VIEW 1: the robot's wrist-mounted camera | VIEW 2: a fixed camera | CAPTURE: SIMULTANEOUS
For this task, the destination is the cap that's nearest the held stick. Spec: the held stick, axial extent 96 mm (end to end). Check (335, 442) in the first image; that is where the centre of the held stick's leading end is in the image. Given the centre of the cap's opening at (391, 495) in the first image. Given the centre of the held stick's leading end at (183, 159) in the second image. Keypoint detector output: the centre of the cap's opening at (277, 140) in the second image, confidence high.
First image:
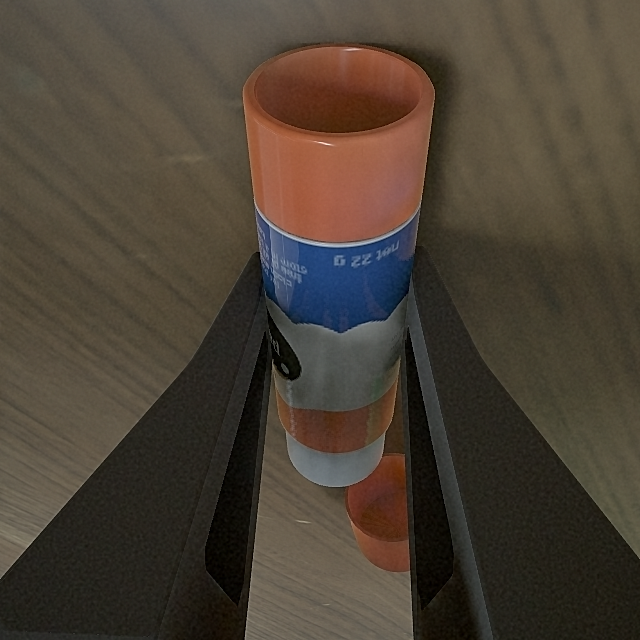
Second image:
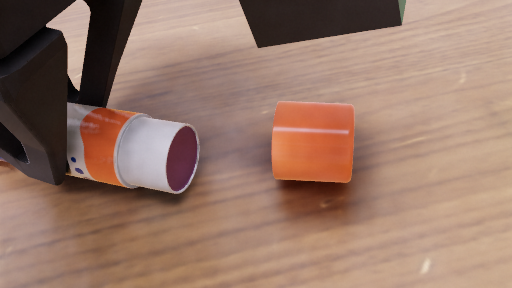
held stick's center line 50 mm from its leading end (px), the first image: (336, 309)
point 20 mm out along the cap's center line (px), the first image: (385, 460)
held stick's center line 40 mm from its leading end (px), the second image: (88, 141)
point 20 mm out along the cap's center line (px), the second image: (222, 137)
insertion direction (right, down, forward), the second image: [0.98, 0.05, -0.19]
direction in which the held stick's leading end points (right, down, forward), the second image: [0.94, 0.15, -0.30]
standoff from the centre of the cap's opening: 31.0 mm
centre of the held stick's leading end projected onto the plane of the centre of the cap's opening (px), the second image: (273, 164)
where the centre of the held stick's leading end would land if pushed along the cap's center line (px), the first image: (350, 497)
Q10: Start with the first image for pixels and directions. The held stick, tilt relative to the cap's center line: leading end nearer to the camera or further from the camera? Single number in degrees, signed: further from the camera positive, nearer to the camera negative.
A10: +1
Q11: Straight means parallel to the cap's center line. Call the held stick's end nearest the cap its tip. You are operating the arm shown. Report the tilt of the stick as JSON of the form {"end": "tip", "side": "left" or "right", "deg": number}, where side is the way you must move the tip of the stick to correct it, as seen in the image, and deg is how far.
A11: {"end": "tip", "side": "right", "deg": 8}
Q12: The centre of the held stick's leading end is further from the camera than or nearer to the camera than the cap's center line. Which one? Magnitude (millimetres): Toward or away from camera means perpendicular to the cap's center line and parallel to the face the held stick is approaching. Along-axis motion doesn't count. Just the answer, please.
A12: further, 1.9 mm
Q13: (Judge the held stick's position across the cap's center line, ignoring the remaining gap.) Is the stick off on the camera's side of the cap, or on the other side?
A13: the other side
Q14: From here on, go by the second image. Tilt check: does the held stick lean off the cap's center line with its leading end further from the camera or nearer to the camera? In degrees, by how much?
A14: nearer, 6°
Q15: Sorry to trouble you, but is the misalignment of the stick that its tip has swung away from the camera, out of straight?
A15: No
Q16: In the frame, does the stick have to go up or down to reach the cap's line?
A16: It has to go up in the frame.
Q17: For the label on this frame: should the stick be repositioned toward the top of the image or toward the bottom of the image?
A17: Top
